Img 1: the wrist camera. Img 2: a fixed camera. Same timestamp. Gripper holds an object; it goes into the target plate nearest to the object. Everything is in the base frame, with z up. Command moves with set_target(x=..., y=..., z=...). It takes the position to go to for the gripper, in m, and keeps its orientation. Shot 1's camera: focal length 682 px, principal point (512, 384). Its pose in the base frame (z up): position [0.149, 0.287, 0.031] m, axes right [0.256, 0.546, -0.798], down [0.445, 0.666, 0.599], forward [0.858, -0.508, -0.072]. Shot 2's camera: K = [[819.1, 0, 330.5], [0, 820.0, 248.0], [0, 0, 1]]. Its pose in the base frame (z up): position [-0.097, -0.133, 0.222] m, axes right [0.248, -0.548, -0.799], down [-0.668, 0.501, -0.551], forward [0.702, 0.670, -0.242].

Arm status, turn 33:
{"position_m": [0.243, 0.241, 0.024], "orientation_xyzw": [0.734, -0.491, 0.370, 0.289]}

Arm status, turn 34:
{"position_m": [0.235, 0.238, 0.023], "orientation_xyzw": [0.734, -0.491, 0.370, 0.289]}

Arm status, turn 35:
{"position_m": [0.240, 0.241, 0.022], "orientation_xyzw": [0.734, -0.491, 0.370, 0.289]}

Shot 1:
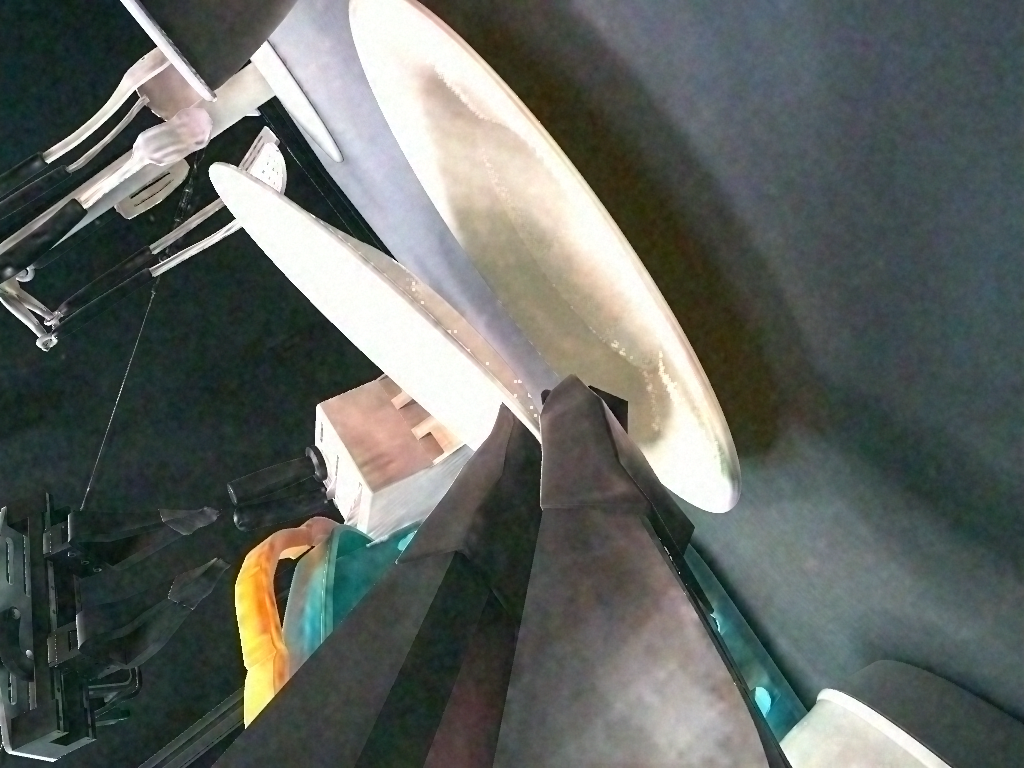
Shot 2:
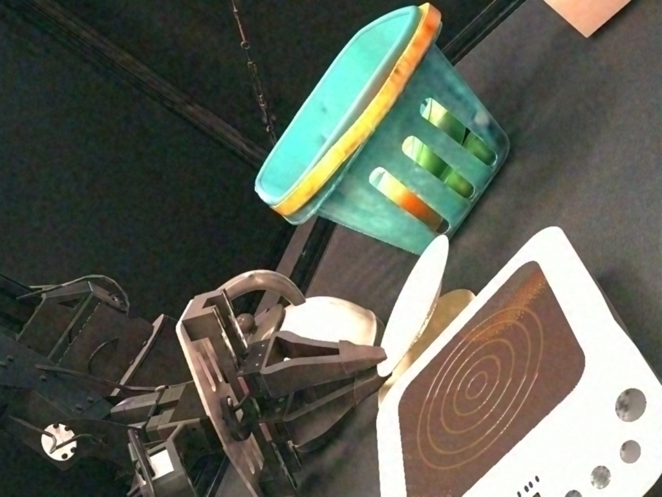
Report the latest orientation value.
[0.734, -0.491, 0.370, 0.289]
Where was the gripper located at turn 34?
[0.235, 0.238, 0.023]
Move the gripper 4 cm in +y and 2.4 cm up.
set_target(x=0.240, y=0.281, z=0.046)
